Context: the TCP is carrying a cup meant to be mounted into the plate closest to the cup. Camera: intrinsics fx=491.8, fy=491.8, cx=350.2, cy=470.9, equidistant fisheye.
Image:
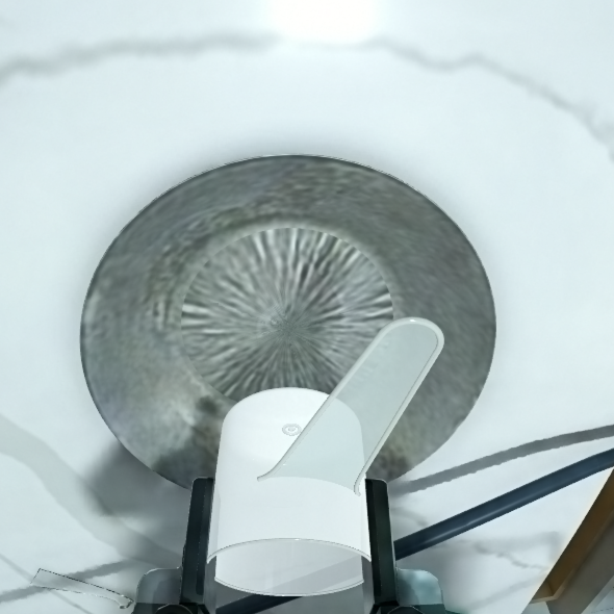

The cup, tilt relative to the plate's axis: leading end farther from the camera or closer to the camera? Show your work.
Leading end at [291, 428]
30 mm back along its center line: [290, 512]
If it were straight, that would be at [297, 499]
The difference has a component of 14.6 px farther from the camera
At about 2.22 px/mm, that's 14.6 / 2.22 = 6.6 mm
Its back end leans asin(6.6 / 30) = 13° that way, so its leading end points closer to the camera
Answer: Closer
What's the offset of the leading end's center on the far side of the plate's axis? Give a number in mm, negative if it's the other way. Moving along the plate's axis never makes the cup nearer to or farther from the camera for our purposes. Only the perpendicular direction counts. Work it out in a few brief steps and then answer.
Leading end at [291, 428], plate at [290, 370]
Gap along the axis ≈ 6.8 mm
Pushed straight in, it lands at [290, 414]
Its miss has a component of 44.2 px farther from the camera
Scale that way ≈ 2.46 px/mm
Offset = 44.2 / 2.46 = 18.0 mm
Answer: 18.0
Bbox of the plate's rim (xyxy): [83, 159, 492, 505]
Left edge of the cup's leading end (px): [225, 429]
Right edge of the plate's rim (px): [489, 361]
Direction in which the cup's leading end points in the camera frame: [-0.05, -0.86, 0.51]
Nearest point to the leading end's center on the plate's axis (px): [291, 383]
